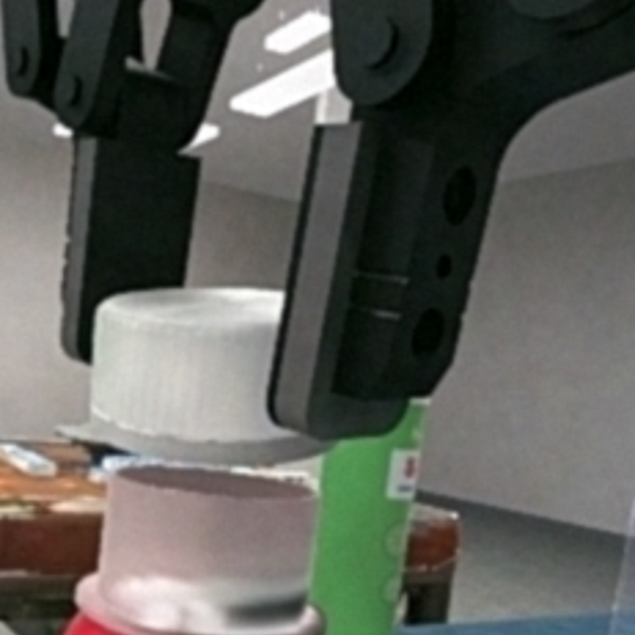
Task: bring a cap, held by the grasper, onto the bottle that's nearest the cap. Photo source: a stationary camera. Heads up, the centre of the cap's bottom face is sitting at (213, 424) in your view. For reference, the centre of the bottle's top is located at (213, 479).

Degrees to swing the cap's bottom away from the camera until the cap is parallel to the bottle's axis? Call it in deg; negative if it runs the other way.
-14
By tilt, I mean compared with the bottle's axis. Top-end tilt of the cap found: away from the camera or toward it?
The top end is tilted 14° toward the camera.
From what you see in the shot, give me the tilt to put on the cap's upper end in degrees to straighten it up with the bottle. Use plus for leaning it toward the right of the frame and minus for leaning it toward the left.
3°
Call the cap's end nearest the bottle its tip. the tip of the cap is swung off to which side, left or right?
right
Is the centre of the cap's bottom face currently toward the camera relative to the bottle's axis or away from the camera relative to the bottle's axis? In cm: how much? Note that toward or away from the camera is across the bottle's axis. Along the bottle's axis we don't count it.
Unclear from this view: somewhere between 1.10 cm toward and 0.40 cm away. A closer look or another angle would help.
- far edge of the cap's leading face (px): (216, 392)
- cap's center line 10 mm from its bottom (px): (217, 364)
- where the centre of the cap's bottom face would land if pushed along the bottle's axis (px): (207, 477)
